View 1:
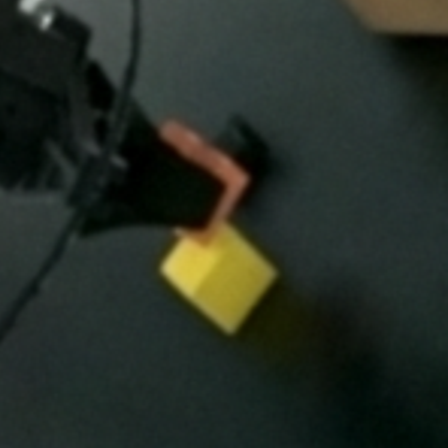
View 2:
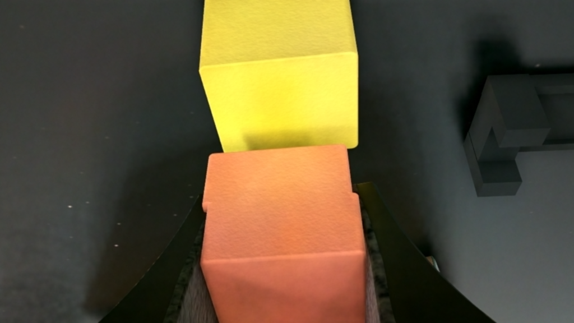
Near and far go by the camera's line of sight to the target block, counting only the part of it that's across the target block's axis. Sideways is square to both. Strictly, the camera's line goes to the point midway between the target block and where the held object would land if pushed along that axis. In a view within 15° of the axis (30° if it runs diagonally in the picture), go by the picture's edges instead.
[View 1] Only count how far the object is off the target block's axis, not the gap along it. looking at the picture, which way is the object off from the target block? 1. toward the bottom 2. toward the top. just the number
2
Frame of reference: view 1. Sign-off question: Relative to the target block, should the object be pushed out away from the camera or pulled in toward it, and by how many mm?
Out away from the camera, 2.2 mm
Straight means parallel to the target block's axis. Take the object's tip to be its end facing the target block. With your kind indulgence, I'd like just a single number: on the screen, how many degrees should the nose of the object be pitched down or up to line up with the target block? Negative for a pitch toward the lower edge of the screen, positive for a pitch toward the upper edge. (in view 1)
-10.6°
